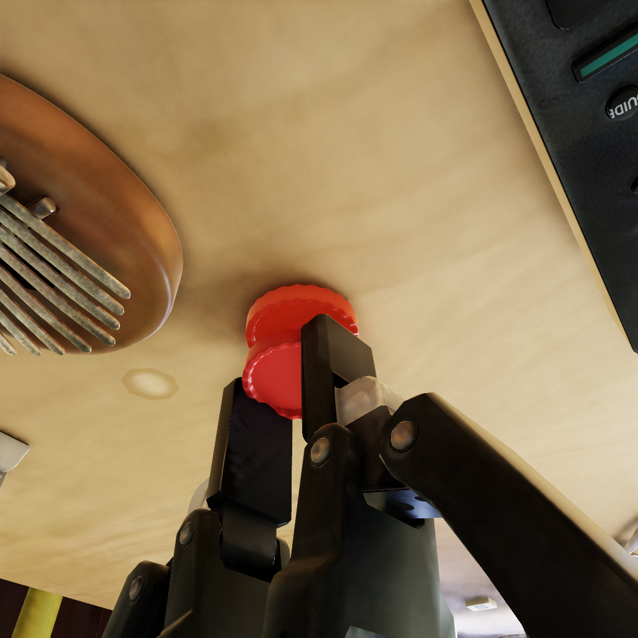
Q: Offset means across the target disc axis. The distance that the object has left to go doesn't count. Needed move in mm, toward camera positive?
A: 8 mm
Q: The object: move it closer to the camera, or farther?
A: Closer
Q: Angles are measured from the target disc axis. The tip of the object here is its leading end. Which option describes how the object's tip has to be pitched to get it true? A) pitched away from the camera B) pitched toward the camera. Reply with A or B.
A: B
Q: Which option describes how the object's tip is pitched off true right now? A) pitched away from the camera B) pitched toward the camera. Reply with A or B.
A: A
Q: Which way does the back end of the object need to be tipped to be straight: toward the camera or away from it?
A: The back end needs to be tipped away from the camera.
